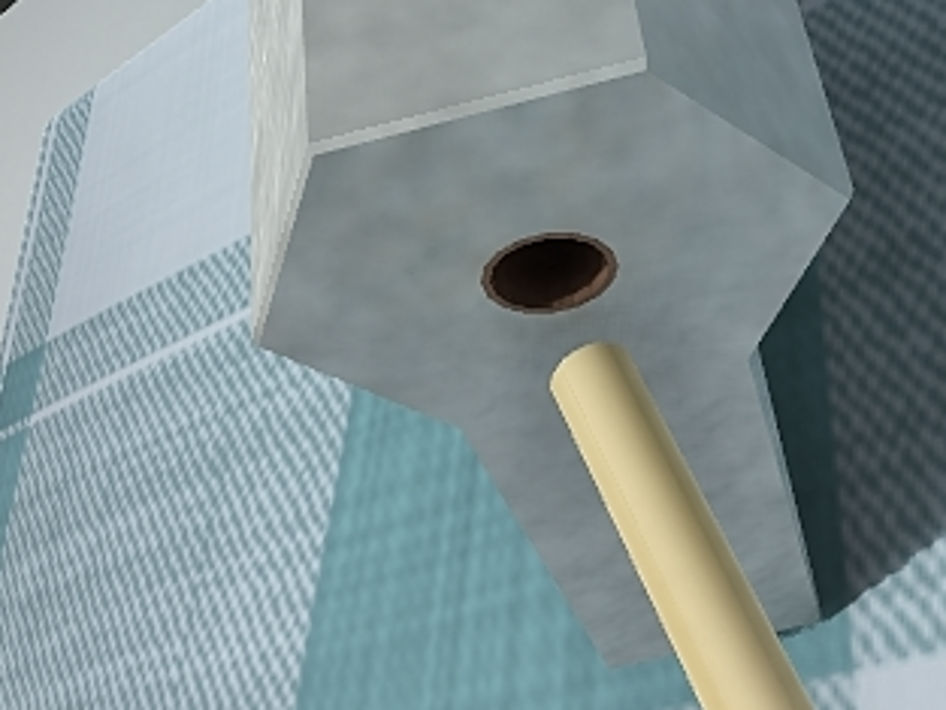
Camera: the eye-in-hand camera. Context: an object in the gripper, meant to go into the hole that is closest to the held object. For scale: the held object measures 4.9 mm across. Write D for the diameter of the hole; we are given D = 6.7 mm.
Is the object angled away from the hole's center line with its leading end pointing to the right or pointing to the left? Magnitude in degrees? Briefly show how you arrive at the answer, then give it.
Leading end at (587, 365)
10 mm back along its center line: (657, 506)
If it were straight, that would be at (612, 523)
The difference has a component of 47.2 px to the right
At about 18.53 px/mm, that's 47.2 / 18.53 = 2.5 mm
Its back end leans asin(2.5 / 10) = 14° that way, so its leading end points to the left
Answer: 14° left

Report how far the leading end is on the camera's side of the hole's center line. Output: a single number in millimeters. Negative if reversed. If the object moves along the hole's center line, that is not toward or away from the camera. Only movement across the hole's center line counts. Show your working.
Leading end at (587, 365), hole at (549, 274)
Gap along the axis ≈ 3.0 mm
Pushed straight in, it lands at (580, 322)
Its miss has a component of 52.3 px further from the camera
Scale that way ≈ 9.76 px/mm
Offset = 52.3 / 9.76 = 5.4 mm
Answer: -5.4
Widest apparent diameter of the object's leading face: 85 px
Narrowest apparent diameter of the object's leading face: 47 px
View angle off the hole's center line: 55°
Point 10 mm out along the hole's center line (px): (572, 429)
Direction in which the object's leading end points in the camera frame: [-0.38, -0.64, 0.67]
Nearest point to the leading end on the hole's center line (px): (556, 318)
